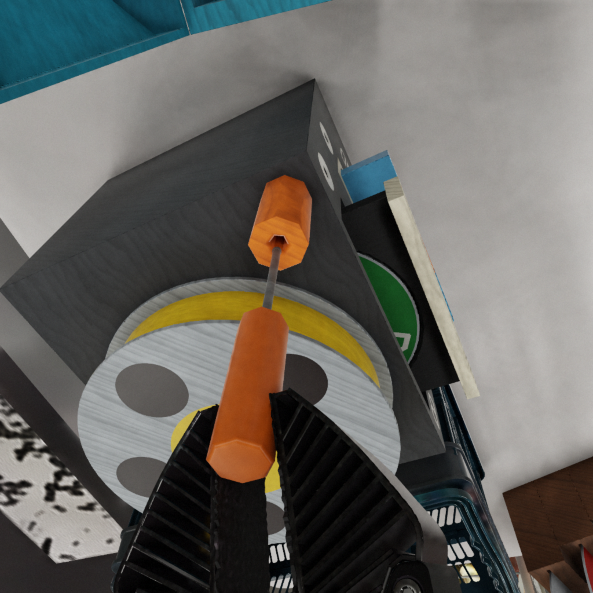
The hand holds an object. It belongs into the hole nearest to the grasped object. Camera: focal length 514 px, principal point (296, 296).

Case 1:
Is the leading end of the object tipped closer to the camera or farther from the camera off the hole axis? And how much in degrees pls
0 degrees
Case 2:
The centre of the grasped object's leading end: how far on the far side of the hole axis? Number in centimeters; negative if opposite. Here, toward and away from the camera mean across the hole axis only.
-0.15
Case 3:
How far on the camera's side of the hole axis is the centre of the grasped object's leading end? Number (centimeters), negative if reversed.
+0.15
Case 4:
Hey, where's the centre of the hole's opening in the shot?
(278, 244)
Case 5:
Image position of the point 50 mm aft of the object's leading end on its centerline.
(263, 329)
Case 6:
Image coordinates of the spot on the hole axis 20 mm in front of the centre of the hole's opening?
(273, 270)
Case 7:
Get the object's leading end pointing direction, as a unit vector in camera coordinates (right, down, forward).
[0.05, -0.55, 0.83]
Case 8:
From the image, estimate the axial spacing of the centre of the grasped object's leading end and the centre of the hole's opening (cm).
0.66 cm
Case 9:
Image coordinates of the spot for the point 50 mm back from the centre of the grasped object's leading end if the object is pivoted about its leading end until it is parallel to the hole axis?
(262, 329)
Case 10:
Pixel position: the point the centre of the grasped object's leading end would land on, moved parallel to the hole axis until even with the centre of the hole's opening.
(278, 240)
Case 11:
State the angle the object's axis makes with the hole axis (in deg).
0 degrees
